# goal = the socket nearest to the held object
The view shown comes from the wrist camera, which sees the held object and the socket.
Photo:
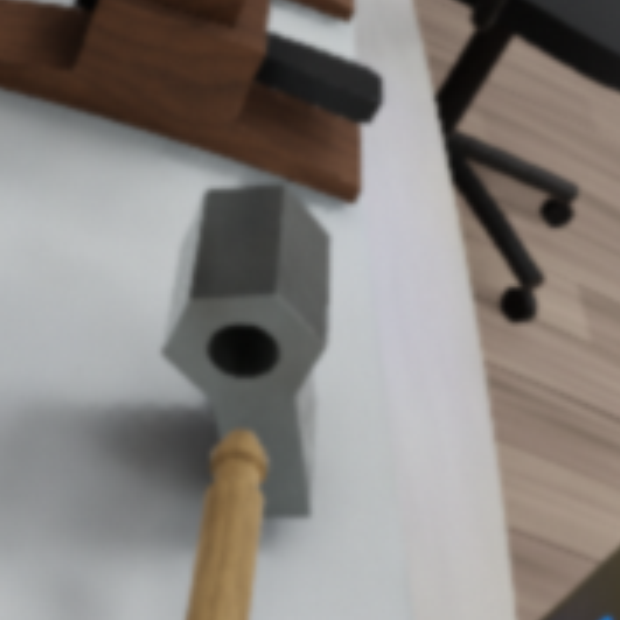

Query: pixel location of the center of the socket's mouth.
(243, 351)
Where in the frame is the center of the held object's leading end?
(241, 440)
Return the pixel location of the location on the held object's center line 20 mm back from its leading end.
(231, 521)
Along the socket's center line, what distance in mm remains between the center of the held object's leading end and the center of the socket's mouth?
9 mm
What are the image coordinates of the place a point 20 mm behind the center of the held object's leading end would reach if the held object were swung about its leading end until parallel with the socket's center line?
(232, 523)
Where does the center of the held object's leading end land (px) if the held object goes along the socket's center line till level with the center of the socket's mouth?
(245, 405)
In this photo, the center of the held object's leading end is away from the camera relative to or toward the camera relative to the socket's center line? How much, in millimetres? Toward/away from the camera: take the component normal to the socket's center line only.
13 mm away
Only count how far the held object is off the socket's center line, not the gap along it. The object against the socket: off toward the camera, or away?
away
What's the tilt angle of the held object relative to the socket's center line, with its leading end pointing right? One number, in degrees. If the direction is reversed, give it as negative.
1.0
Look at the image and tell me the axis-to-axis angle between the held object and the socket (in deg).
1.6
